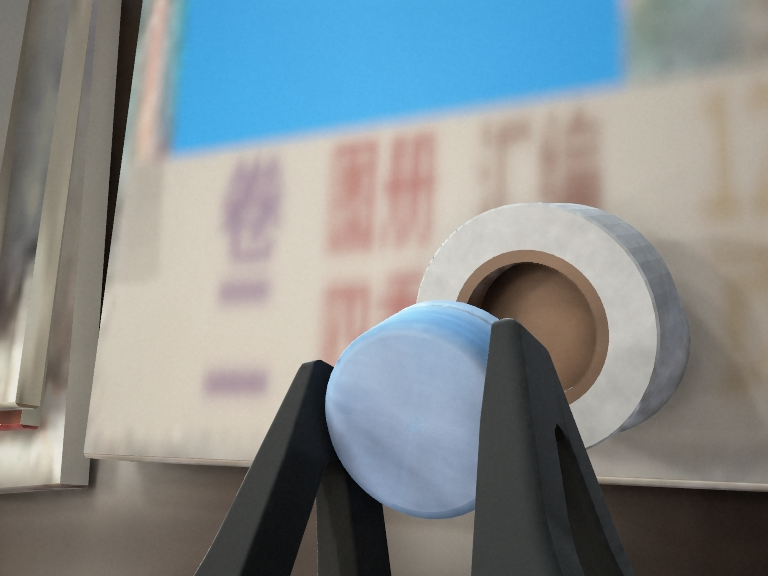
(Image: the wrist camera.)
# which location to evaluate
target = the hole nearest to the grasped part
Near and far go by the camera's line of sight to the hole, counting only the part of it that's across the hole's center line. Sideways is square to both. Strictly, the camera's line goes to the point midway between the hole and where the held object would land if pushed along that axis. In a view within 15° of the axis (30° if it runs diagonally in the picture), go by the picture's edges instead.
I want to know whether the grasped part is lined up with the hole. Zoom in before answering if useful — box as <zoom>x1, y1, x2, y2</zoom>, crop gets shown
<zoom>290, 146, 720, 576</zoom>
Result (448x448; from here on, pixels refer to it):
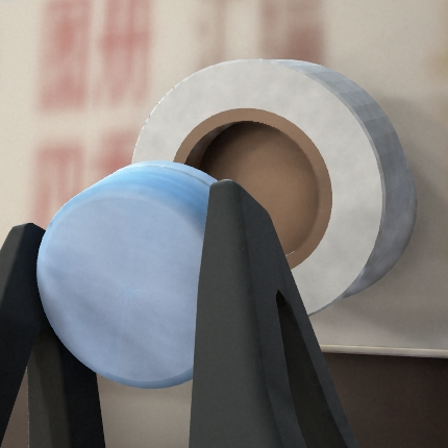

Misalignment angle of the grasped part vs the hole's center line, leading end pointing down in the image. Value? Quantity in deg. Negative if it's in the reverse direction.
-8

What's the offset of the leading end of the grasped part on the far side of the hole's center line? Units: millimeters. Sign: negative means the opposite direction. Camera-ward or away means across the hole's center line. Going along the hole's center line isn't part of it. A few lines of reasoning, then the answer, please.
Leading end at (166, 255), hole at (246, 193)
Gap along the axis ≈ 54.0 mm
Pushed straight in, it lands at (278, 204)
Its miss has a component of 24.6 px closer to the camera
Scale that way ≈ 4.41 px/mm
Offset = 24.6 / 4.41 = 5.6 mm
=> -5.6

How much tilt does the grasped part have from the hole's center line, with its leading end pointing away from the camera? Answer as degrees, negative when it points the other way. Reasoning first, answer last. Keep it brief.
Leading end at (166, 255)
10 mm back along its center line: (143, 277)
If it were straight, that would be at (136, 269)
The difference has a component of 2.9 px closer to the camera
At about 5.9 px/mm, that's 2.9 / 5.9 = 0.5 mm
Its rear end leans asin(0.5 / 10) = 3° that way, so its leading end points farther from the camera
=> 3
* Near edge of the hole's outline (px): (312, 165)
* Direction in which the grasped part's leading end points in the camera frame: [0.41, -0.20, 0.89]
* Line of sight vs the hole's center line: 22°
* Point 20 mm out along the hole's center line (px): (209, 207)
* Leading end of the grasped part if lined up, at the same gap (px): (126, 239)
